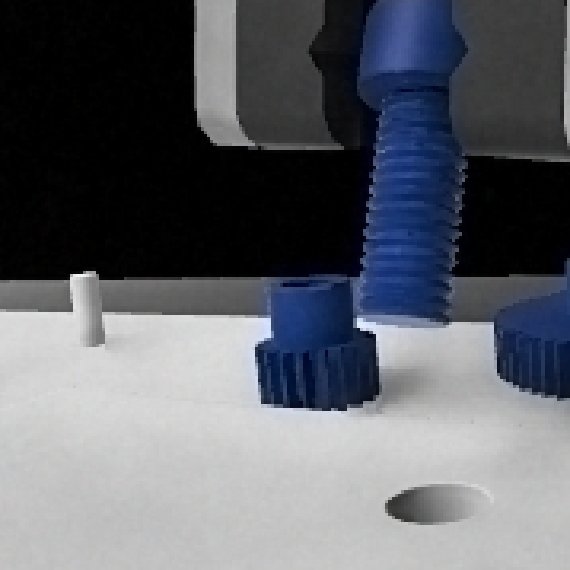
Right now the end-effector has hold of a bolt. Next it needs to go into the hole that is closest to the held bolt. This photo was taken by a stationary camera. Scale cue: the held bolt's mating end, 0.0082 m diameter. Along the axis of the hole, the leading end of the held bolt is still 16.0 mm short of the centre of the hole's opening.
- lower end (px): (402, 322)
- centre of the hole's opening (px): (438, 501)
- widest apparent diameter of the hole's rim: 102 px
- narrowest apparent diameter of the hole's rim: 39 px
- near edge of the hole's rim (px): (440, 522)
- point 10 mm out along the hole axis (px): (428, 392)
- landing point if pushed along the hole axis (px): (419, 497)

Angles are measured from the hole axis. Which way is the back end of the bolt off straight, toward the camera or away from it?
Away from the camera, by 18.0°.

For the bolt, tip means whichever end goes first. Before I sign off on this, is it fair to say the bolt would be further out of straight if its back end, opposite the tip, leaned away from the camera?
Yes

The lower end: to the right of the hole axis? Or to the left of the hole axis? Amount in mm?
left, 1.7 mm

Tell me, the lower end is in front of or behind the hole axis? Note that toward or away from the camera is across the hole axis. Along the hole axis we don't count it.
behind

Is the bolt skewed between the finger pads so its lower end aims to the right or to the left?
right
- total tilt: 20.8°
